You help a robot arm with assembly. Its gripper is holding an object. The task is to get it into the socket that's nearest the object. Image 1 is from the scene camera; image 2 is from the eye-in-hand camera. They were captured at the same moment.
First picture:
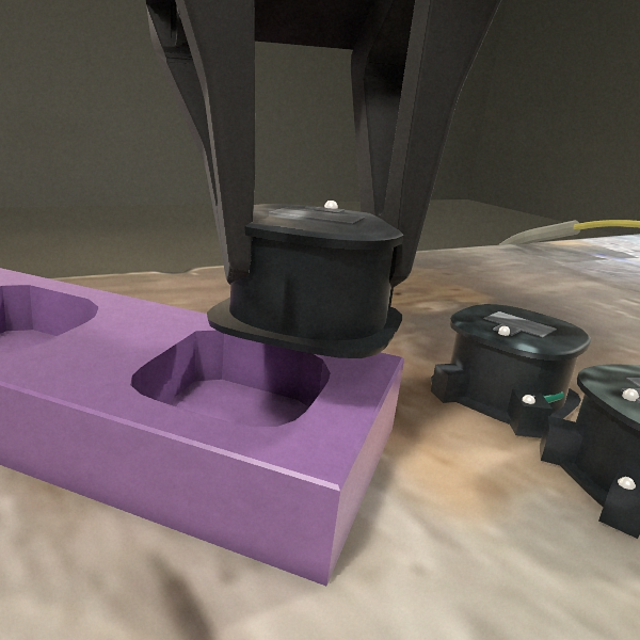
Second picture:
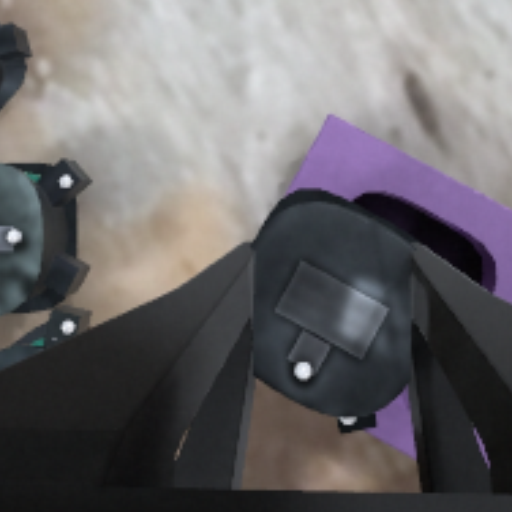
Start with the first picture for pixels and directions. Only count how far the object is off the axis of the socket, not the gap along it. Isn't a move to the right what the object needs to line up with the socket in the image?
No
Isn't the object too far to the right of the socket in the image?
Yes
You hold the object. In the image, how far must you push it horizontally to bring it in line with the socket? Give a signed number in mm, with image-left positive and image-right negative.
+14.1 mm
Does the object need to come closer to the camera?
Yes.
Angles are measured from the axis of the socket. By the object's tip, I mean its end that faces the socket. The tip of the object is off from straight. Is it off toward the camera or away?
toward
